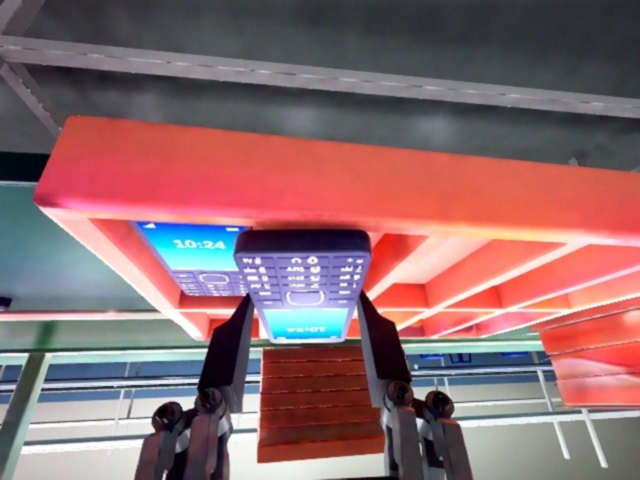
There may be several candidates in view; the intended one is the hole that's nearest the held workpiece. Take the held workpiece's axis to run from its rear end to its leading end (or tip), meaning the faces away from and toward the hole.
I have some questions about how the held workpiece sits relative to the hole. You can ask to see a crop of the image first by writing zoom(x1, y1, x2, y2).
zoom(50, 30, 430, 410)
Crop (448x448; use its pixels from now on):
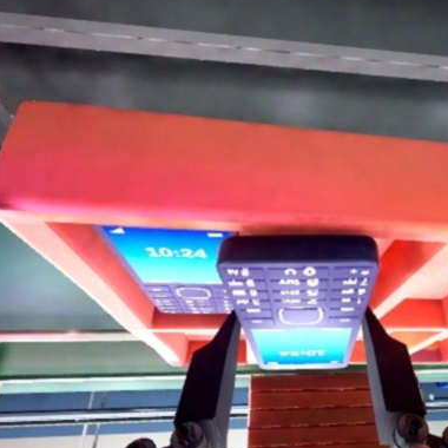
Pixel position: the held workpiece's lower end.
(302, 307)
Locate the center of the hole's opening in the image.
(330, 297)
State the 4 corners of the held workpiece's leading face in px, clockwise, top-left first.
(223, 231), (372, 230), (343, 347), (264, 348)
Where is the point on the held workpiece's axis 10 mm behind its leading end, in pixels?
(301, 326)
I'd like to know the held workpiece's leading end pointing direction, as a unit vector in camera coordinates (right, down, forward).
[-0.02, -0.84, 0.54]
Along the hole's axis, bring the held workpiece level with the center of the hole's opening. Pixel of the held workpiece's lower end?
(301, 289)
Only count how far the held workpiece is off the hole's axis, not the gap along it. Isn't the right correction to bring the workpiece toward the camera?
No
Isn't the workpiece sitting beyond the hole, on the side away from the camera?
No
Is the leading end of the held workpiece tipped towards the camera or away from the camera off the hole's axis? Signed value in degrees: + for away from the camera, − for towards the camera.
7
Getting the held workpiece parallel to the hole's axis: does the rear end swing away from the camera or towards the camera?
away
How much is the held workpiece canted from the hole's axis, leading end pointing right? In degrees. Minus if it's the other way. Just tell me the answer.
1
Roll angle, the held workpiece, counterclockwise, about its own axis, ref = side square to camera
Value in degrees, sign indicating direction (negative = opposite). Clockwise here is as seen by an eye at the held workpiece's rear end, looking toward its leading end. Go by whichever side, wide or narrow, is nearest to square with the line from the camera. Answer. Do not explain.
1
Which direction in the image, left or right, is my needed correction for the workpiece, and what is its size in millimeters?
Right, 15 mm
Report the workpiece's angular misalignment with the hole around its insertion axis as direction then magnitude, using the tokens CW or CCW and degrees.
CCW 9
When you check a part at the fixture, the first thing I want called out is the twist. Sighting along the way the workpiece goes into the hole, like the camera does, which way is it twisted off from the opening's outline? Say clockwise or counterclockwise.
counterclockwise
